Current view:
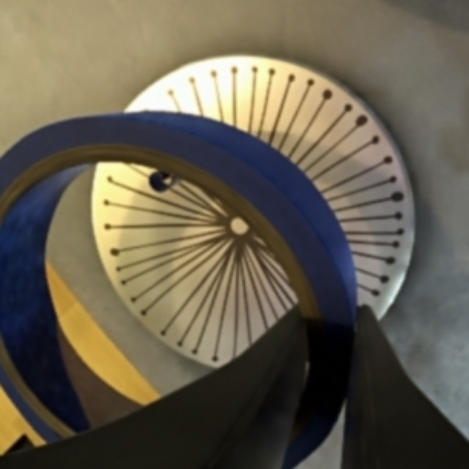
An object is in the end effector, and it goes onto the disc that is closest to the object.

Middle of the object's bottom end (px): (166,298)
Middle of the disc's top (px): (239,226)
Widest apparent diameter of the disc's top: 331 px
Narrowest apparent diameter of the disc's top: 316 px
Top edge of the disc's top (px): (239,51)
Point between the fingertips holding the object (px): (331,313)
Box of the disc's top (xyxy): [89, 53, 413, 374]
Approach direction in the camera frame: [0.24, -0.09, 0.97]
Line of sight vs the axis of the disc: 20°
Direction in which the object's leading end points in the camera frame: [0.25, -0.12, 0.96]
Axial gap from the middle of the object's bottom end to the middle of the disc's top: 32.3 mm
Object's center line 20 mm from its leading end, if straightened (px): (131,330)
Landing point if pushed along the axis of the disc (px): (205,261)

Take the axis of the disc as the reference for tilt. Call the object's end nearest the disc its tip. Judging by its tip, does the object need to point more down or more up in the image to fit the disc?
down

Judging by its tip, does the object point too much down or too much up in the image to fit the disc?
up

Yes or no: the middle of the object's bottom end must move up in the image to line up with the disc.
Yes

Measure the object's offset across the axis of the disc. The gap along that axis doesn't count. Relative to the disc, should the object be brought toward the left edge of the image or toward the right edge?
It should be brought toward the right edge.
